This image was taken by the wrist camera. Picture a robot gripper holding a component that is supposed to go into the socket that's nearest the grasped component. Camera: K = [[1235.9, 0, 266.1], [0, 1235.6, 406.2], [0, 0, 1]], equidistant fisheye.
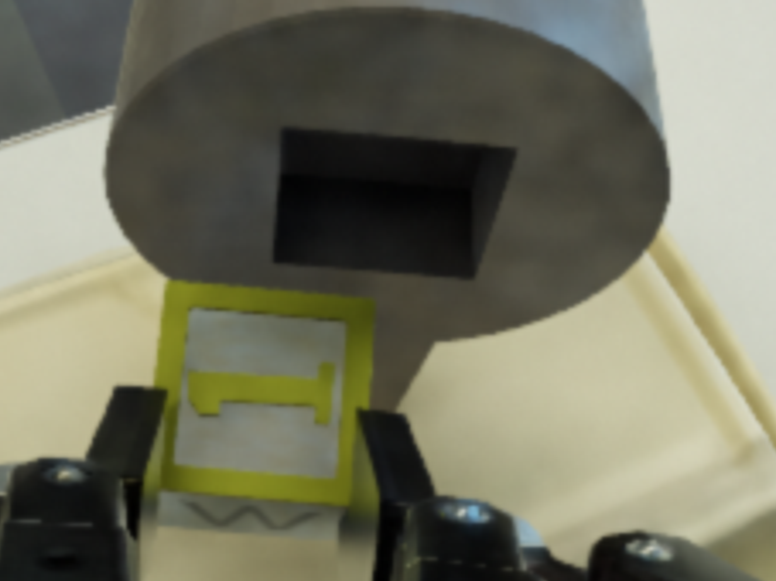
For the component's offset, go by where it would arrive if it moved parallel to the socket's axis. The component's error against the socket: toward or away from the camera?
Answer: Away
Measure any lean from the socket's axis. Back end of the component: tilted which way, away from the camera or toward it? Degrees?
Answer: Away from the camera, 11°
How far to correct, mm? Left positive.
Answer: -16.6 mm
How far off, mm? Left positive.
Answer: 16.6 mm
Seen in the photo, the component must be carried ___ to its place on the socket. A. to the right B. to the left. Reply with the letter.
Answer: A
